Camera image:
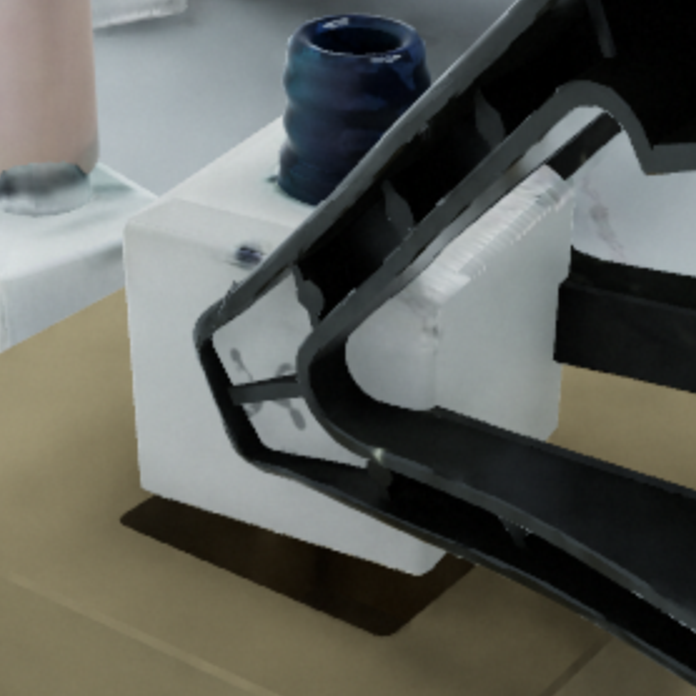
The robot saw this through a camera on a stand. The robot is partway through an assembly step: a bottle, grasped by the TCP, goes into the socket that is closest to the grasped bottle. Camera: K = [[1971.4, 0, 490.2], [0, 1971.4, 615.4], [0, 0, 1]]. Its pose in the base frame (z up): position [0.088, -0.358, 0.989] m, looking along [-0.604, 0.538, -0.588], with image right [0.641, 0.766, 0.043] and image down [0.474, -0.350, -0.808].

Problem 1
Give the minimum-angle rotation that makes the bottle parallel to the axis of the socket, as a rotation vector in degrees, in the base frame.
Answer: [0, 0, 0]
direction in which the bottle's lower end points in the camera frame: [-0.04, 0.80, 0.59]
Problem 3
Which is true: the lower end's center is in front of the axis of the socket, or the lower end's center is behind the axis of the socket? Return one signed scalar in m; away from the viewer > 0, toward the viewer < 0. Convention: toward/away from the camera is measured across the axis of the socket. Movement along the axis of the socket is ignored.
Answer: +0.0024
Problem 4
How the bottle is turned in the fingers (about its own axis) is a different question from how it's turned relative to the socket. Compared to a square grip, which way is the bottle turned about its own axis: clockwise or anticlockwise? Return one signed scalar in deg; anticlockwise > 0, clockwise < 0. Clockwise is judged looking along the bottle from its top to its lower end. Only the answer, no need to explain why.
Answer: +7
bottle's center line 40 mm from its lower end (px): (356, 50)
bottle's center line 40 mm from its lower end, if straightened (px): (357, 48)
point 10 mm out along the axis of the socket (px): (348, 410)
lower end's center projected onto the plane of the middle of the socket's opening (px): (355, 488)
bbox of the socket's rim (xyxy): [113, 388, 573, 640]
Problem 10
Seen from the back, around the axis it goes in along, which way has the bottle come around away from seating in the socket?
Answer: Counterclockwise
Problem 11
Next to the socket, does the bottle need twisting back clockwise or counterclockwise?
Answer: clockwise
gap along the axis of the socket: 0.0031 m
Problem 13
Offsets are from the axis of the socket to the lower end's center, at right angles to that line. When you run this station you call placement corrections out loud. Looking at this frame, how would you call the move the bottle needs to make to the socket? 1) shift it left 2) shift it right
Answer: 1
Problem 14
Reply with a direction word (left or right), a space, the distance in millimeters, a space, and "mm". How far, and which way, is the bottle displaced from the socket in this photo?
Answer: right 0.7 mm
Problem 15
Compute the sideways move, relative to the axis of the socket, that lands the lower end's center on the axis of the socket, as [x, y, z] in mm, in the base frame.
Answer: [1.5, -2.0, 0.0]
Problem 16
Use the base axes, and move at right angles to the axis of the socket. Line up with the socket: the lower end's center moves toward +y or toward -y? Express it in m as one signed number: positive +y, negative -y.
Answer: -0.0020
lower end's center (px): (355, 461)
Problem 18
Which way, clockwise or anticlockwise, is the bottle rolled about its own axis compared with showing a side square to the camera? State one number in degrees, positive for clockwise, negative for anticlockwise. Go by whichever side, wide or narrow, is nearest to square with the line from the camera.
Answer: +28
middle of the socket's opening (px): (348, 502)
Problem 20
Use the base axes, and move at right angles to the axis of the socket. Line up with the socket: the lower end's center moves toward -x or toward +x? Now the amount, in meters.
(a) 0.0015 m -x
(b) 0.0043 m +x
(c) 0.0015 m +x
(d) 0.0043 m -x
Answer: c
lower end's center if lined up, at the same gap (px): (348, 475)
